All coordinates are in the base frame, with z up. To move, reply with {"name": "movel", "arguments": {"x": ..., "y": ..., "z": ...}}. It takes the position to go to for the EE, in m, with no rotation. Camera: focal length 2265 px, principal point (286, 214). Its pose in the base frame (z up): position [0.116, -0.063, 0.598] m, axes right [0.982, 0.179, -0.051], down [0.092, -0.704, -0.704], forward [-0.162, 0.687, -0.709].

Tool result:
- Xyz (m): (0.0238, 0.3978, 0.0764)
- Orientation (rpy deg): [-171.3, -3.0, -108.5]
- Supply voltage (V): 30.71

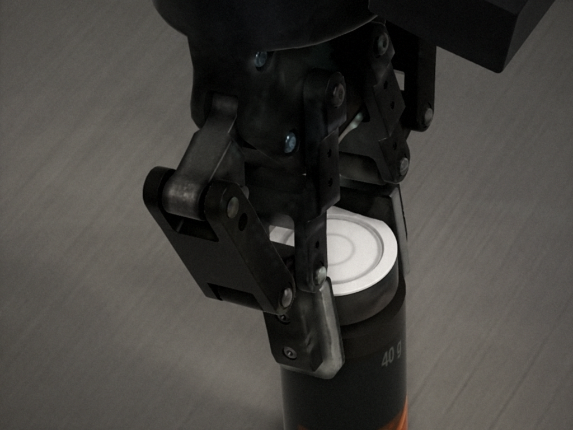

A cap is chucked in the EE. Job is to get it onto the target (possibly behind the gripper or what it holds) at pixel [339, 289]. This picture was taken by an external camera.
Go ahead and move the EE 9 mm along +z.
{"name": "movel", "arguments": {"x": 0.0238, "y": 0.3978, "z": 0.0854}}

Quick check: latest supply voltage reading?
30.71 V
